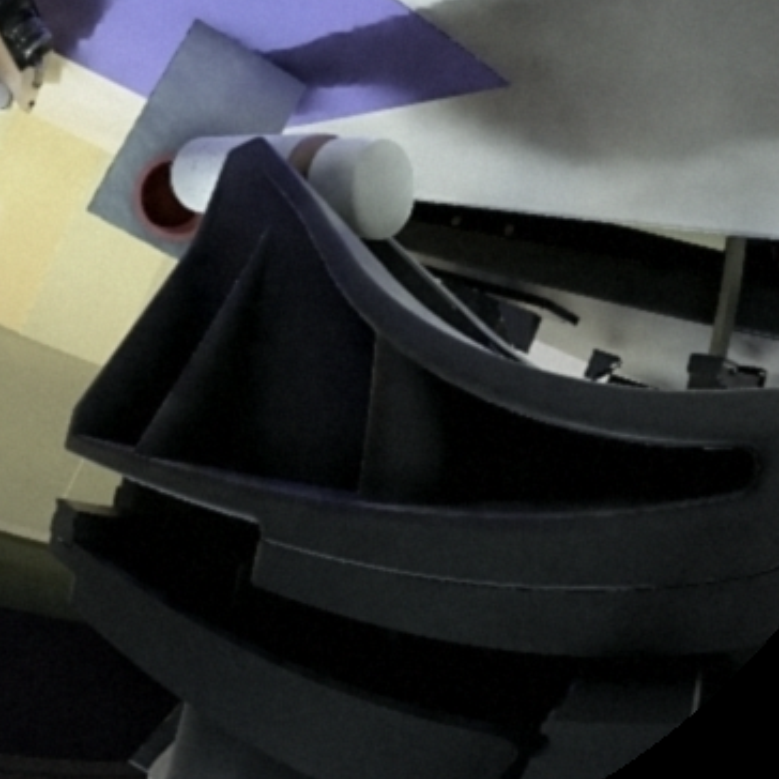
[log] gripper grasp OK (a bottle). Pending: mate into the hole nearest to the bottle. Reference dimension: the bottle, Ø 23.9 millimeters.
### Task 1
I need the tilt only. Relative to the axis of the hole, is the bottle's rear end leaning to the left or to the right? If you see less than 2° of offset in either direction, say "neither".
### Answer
Right

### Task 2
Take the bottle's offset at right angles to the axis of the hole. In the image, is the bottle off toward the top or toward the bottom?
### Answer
Top

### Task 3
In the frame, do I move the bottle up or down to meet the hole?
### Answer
down

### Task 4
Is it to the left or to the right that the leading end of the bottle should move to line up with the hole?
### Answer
Left

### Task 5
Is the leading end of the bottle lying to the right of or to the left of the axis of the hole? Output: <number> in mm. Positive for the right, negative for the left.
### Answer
+6.3

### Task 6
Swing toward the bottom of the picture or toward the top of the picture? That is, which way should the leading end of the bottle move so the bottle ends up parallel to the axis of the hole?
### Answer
Down

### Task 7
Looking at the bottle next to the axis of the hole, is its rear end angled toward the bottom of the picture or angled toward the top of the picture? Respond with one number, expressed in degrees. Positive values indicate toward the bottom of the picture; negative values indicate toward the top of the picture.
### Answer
+3.0

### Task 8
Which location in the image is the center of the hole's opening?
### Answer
x=178, y=196

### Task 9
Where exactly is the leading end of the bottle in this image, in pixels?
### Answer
x=199, y=174

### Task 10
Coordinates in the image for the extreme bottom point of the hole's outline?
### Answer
x=178, y=234

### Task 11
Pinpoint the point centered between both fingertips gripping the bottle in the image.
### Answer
x=280, y=164

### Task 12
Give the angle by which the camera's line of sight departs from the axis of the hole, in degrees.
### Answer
8.5°

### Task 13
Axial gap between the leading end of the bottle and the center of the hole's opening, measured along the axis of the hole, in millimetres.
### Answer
Can't tell exactly from nearly end-on: about 0 to 9 mm. A look from the side would settle it.

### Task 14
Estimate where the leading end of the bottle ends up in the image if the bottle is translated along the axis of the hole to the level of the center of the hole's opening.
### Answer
x=196, y=174
